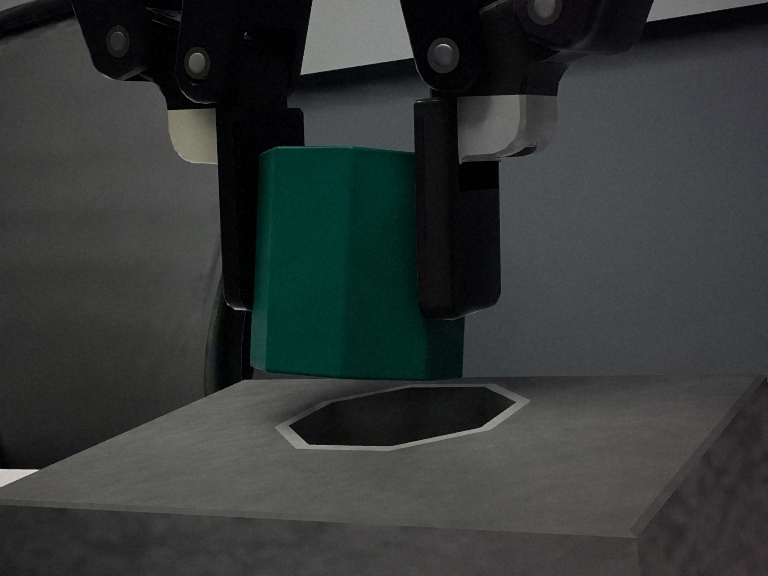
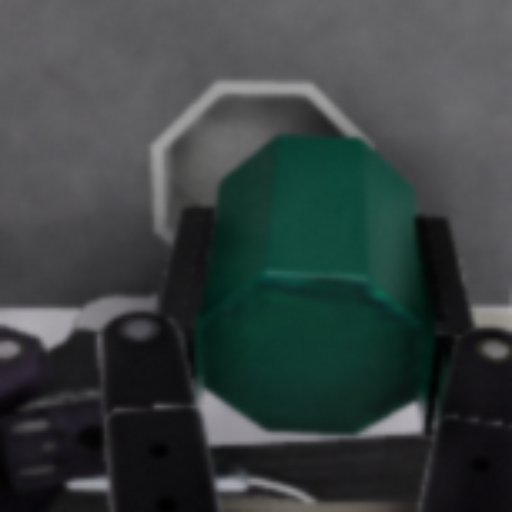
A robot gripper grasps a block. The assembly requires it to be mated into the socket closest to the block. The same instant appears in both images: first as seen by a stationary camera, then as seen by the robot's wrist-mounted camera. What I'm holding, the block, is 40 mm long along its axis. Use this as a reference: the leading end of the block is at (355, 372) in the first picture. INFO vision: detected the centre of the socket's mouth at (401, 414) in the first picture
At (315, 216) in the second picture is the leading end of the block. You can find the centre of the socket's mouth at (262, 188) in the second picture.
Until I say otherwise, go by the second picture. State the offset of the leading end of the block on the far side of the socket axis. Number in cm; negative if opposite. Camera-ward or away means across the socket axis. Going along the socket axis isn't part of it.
0.41
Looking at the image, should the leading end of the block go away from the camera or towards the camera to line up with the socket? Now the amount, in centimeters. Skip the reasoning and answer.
towards, 0.41 cm
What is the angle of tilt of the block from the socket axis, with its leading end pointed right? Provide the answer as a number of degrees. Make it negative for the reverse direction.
7
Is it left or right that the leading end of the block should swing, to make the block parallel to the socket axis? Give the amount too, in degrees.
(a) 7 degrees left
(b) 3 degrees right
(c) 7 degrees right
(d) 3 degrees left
a
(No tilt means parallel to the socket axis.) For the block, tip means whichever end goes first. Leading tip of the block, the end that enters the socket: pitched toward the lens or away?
Toward the lens
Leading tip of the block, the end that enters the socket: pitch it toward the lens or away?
Away
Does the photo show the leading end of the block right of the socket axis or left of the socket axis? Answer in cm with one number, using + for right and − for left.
0.96
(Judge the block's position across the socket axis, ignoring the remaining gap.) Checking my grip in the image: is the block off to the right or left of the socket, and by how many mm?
Right, 9.6 mm
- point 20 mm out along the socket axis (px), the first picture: (387, 305)
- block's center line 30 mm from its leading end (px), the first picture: (363, 211)
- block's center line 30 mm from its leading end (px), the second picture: (312, 323)
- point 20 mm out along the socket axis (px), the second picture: (265, 233)
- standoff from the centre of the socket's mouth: 0.72 cm
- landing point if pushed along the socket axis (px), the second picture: (312, 201)
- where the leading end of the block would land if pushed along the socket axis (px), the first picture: (360, 410)
